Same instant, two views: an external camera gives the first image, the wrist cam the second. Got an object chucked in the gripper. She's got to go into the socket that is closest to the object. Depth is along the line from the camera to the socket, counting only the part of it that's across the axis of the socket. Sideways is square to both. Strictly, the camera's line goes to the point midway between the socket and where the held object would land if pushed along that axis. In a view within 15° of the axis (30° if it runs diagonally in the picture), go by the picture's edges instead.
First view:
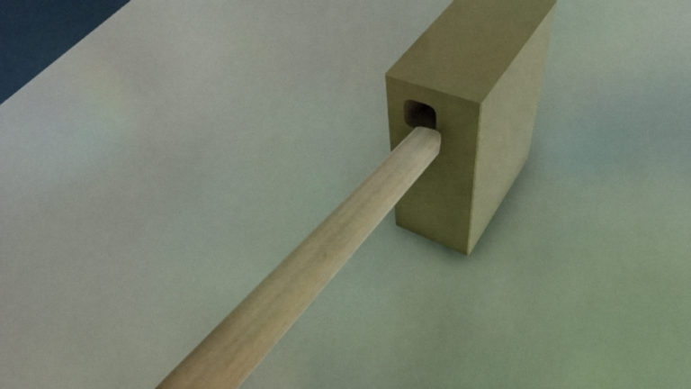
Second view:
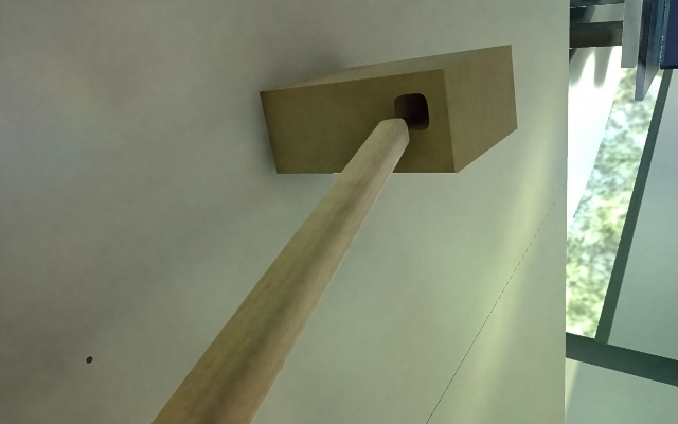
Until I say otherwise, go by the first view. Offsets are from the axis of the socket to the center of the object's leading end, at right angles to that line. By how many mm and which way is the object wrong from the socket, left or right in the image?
5.5 mm right

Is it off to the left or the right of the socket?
right

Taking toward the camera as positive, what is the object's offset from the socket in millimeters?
-1.4 mm

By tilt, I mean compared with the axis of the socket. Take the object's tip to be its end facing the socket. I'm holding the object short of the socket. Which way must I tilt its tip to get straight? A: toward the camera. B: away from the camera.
A
